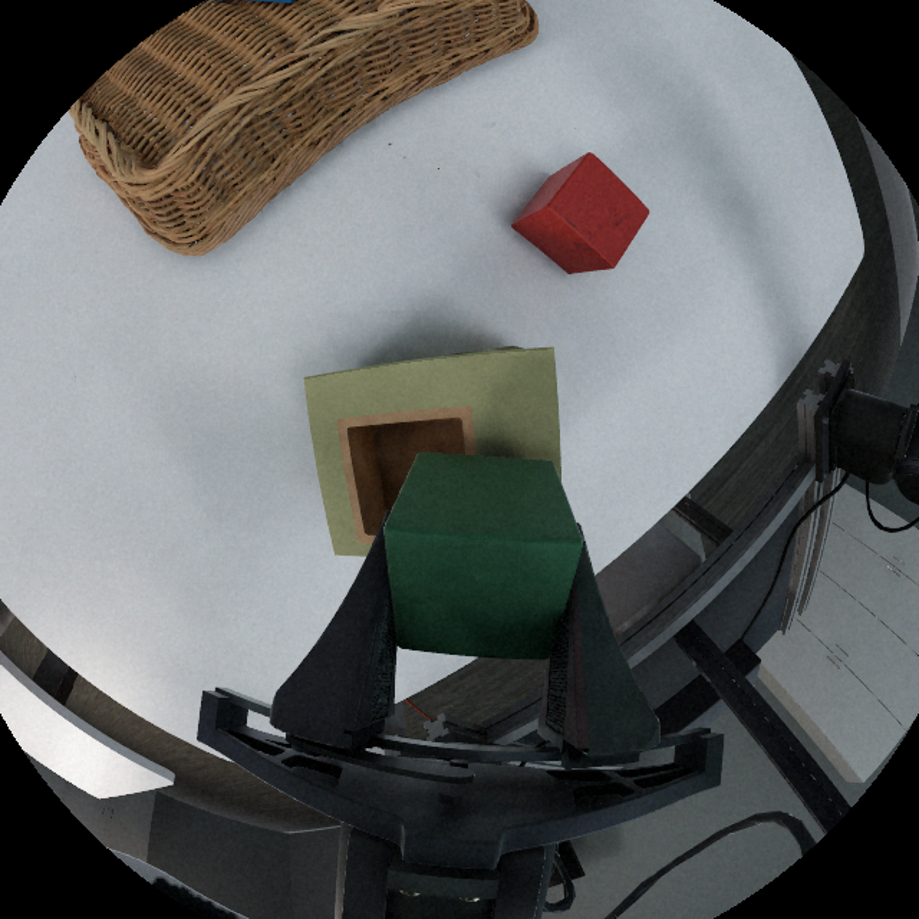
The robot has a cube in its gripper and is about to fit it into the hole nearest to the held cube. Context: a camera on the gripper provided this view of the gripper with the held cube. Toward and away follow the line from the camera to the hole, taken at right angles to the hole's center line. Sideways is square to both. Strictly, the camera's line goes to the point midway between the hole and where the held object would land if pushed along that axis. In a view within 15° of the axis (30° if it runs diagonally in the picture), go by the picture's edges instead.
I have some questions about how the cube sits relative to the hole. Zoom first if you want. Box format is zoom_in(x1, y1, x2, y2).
zoom_in(230, 310, 720, 800)
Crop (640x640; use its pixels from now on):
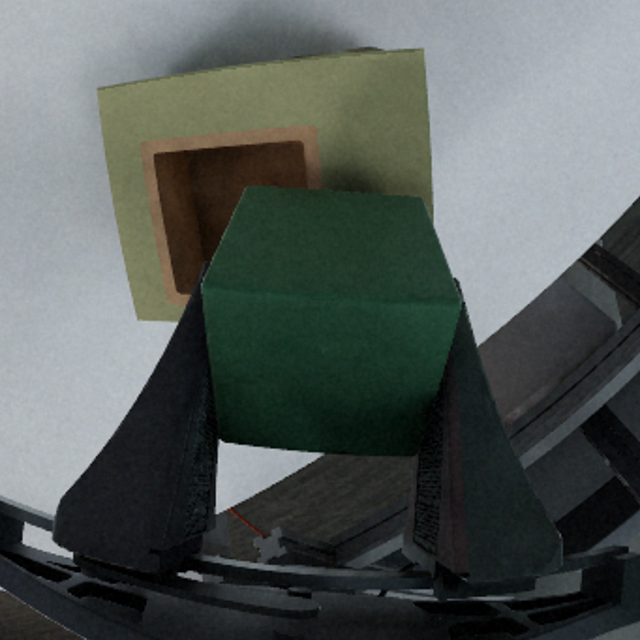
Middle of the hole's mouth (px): (233,223)
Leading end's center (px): (329,266)
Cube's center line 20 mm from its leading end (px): (326,306)
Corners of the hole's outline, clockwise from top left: (152,153), (303,139), (318,293), (176,294)
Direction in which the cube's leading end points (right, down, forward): [0.09, -0.39, 0.91]
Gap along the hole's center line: 11.0 mm
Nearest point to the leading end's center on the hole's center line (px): (223,233)
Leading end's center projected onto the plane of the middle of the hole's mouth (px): (333,253)
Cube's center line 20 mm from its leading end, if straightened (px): (321,294)
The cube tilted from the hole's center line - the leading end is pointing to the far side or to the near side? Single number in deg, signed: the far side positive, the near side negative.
-7
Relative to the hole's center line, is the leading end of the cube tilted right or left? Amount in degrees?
8 deg left
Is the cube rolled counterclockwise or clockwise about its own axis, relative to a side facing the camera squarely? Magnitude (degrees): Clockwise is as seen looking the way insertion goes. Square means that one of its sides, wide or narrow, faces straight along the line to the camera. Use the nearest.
0 deg
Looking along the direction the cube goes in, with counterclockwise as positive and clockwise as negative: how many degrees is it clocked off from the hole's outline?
-9°
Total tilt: 11 deg
